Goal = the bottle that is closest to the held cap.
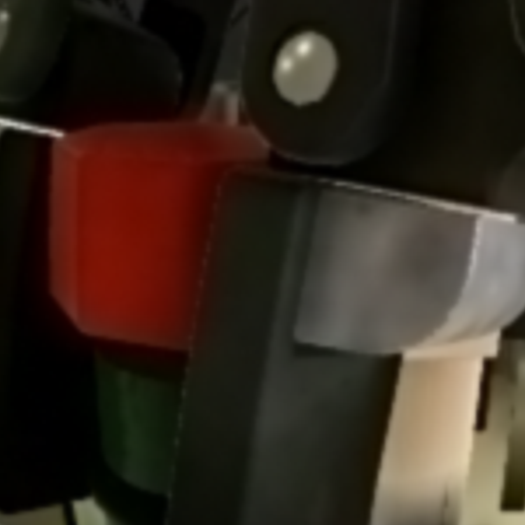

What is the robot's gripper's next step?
Move the held cap 1.1 mm right and 1.9 mm to the far side. Then slide it straight on.

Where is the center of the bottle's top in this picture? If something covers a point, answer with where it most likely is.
(199, 336)

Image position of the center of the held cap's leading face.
(187, 296)

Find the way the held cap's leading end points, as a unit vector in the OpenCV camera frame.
[-0.06, 0.99, 0.12]

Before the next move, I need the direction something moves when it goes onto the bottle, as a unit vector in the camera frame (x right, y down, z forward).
[-0.06, 0.99, 0.13]

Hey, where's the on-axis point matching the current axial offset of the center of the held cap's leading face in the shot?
(198, 289)

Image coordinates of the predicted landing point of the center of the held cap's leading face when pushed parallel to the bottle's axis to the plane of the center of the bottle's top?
(188, 344)
